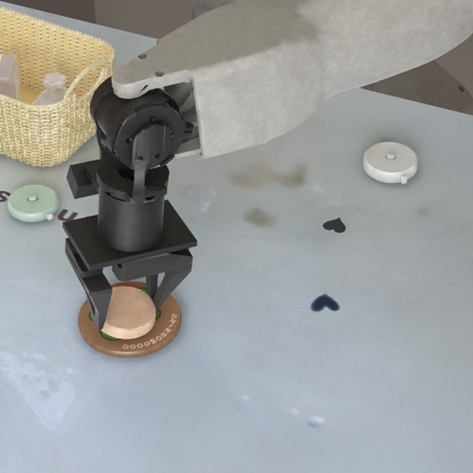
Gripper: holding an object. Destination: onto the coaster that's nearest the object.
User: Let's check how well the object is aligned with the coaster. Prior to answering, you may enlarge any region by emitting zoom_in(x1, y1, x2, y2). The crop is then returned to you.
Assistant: zoom_in(20, 180, 240, 400)
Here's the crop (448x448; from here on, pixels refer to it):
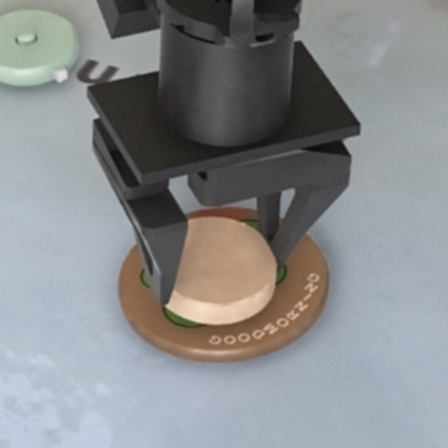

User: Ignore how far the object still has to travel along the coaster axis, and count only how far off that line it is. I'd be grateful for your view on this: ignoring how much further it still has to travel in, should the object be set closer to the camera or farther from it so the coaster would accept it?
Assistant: farther

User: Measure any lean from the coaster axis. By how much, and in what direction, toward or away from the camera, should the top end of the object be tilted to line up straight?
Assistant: 3° away from the camera

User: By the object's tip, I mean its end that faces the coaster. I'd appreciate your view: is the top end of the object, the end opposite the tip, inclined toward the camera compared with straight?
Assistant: Yes
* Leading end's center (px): (212, 281)
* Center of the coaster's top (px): (223, 276)
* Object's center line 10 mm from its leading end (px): (214, 265)
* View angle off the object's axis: 44°
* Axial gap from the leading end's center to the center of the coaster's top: 6 mm
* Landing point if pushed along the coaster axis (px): (213, 290)
